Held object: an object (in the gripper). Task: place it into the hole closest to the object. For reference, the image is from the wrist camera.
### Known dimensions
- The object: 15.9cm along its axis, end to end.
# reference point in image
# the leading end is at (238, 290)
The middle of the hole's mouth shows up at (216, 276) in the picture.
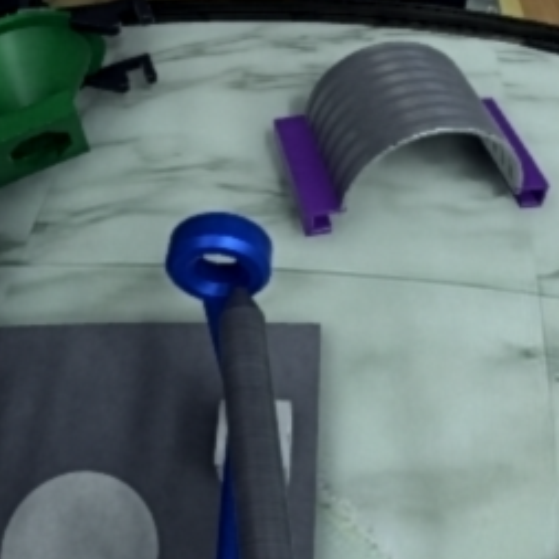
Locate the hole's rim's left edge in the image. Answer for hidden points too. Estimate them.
(185, 272)
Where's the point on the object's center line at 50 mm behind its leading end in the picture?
(257, 469)
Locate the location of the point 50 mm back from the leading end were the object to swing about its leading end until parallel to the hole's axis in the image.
(220, 469)
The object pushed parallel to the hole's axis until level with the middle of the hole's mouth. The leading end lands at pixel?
(239, 282)
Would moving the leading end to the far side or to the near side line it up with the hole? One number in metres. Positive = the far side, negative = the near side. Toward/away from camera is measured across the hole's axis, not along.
-0.002
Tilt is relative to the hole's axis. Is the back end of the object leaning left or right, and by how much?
Right, 9°
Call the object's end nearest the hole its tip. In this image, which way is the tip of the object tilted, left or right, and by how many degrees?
Left, 9 degrees
